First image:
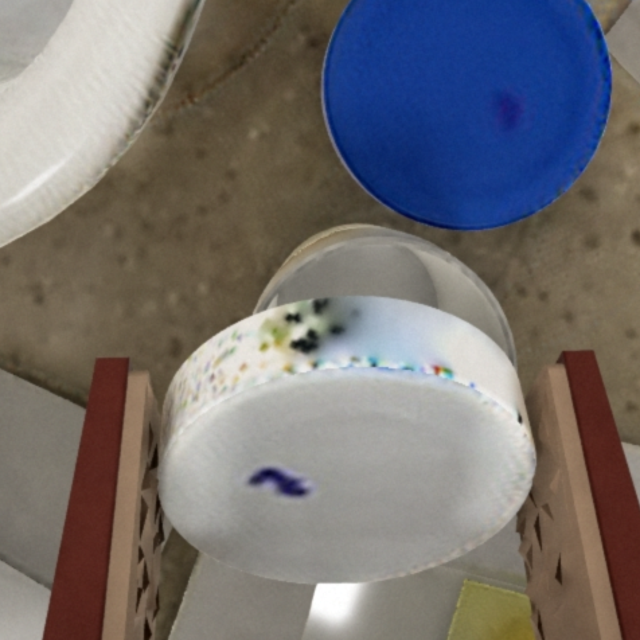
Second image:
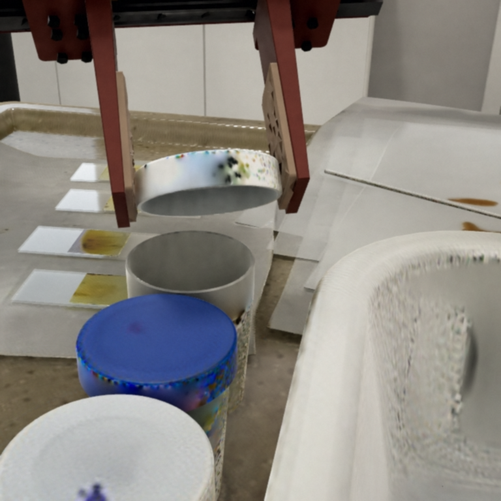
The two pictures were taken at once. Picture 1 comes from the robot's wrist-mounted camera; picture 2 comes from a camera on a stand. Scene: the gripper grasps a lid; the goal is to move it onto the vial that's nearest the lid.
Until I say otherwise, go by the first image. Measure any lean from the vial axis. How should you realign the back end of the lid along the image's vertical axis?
Tilt it up
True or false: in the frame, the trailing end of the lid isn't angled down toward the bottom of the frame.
False
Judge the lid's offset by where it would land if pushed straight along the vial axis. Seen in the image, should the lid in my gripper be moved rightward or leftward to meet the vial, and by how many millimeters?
Rightward, 6.1 mm
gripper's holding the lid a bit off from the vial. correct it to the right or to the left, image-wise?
to the right
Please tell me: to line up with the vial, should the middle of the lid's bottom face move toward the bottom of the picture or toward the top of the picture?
up
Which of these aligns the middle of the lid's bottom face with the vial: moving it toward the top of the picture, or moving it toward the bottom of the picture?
up
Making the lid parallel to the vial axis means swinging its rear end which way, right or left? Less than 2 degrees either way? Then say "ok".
ok
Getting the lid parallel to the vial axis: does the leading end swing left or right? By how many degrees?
1 degree right
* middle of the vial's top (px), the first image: (380, 375)
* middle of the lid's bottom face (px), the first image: (343, 419)
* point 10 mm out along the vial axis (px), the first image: (387, 394)
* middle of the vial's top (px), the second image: (190, 258)
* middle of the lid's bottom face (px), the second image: (209, 202)
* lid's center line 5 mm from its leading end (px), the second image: (208, 185)
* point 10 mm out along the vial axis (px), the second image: (189, 228)
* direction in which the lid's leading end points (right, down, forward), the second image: [0.10, 0.99, -0.13]
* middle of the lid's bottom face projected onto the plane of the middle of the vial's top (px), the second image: (210, 256)
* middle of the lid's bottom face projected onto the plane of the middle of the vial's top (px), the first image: (336, 380)
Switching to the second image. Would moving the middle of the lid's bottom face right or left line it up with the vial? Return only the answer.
left
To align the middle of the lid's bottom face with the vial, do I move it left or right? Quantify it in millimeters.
6.0 mm left
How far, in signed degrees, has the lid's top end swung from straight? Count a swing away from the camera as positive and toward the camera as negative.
+36°
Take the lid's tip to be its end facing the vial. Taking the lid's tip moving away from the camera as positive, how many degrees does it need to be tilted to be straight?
36°
